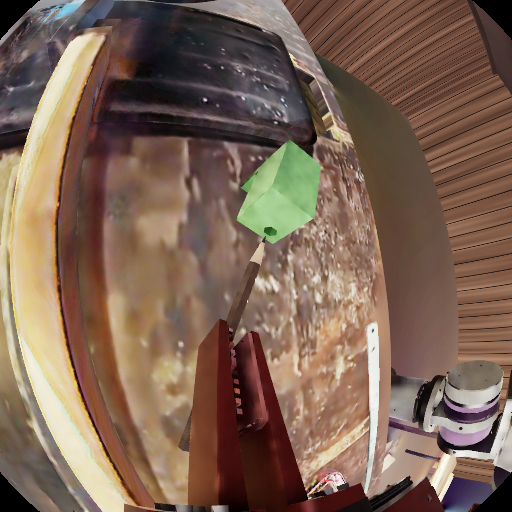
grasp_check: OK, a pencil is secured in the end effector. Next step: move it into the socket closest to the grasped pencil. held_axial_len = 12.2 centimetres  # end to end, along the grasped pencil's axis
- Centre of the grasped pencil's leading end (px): [265, 236]
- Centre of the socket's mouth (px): [270, 231]
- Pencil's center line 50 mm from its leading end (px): [230, 327]
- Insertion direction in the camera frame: [0.27, -0.80, 0.53]
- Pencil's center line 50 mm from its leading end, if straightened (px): [236, 325]
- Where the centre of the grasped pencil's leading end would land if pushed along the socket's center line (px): [268, 228]
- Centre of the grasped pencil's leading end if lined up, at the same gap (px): [267, 239]

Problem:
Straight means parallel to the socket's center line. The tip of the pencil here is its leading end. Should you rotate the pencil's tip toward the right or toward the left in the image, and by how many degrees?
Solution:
Toward the left, 3°

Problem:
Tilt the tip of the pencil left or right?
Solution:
Left

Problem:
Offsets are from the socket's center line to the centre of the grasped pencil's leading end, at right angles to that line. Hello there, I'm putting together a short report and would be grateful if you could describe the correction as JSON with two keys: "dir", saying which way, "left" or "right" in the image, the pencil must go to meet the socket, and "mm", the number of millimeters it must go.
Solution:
{"dir": "right", "mm": 2}

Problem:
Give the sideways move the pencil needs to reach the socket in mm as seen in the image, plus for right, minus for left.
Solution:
+2 mm

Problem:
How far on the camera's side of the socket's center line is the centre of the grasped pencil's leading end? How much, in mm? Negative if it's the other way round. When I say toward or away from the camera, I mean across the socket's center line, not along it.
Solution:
2

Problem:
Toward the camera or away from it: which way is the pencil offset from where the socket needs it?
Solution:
Toward

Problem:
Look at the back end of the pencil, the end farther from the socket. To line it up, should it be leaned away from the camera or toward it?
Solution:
Toward it

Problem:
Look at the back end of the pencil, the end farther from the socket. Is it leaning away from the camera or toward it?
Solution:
Away
